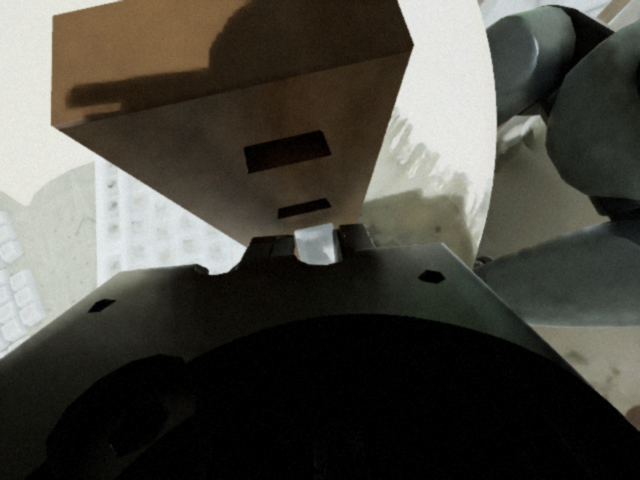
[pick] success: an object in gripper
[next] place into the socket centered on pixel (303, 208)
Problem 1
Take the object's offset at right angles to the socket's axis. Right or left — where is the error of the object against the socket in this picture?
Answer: Right
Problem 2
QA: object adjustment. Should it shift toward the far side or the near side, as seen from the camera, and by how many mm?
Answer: Near side, 13.3 mm
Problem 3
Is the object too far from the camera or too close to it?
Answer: Too far from the camera, by 13.3 mm.
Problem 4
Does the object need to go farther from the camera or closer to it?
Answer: Closer to the camera, by 13.3 mm.
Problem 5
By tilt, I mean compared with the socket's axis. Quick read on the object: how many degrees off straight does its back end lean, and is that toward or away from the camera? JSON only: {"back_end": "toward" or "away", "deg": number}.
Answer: {"back_end": "away", "deg": 26}
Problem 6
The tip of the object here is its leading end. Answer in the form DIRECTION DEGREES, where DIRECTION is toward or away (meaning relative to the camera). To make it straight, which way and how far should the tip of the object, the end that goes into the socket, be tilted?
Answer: away 26
